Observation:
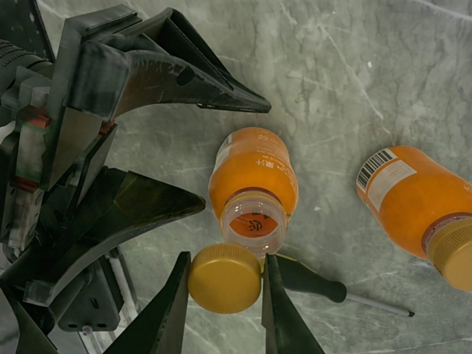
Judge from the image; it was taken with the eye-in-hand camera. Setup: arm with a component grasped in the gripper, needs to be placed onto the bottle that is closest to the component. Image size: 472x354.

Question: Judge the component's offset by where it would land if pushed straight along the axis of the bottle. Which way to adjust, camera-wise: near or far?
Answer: Near.

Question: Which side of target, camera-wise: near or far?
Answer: Far.

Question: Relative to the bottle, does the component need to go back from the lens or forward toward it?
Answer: Forward toward the lens, 21.1 mm.

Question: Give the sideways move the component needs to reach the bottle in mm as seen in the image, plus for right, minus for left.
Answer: +14.6 mm
